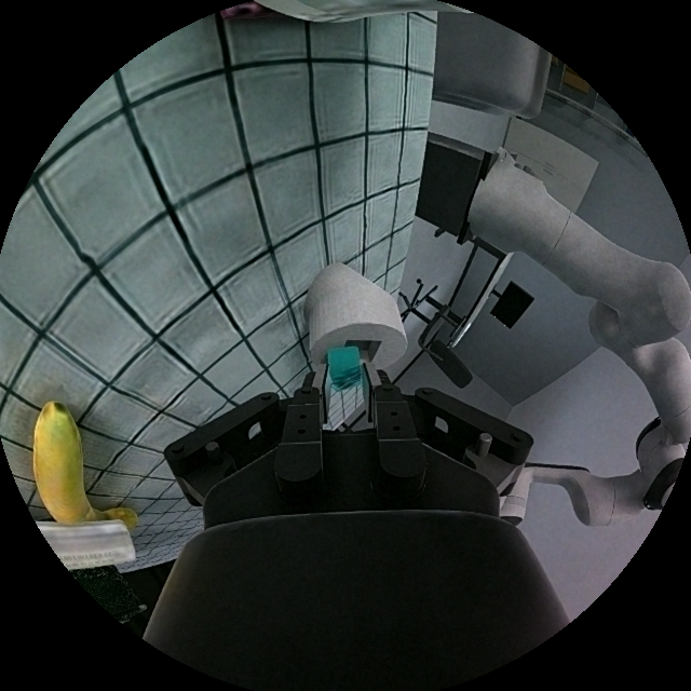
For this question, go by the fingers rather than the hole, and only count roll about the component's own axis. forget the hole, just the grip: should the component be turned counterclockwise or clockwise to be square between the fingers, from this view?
clockwise
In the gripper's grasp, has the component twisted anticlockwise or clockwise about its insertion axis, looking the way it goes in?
Anticlockwise
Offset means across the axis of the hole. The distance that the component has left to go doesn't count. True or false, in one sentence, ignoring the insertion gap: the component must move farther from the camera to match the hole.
False, it must not move farther from the camera.
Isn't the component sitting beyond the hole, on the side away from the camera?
Yes
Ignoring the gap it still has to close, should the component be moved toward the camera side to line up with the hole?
Yes
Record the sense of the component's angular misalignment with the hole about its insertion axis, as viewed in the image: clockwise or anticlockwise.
anticlockwise
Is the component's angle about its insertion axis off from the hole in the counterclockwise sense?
Yes.
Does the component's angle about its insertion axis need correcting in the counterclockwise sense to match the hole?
No.
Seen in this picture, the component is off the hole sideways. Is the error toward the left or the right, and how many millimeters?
Toward the left, 10.3 mm
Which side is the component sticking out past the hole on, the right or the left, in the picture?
left
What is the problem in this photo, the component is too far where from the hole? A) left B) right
A
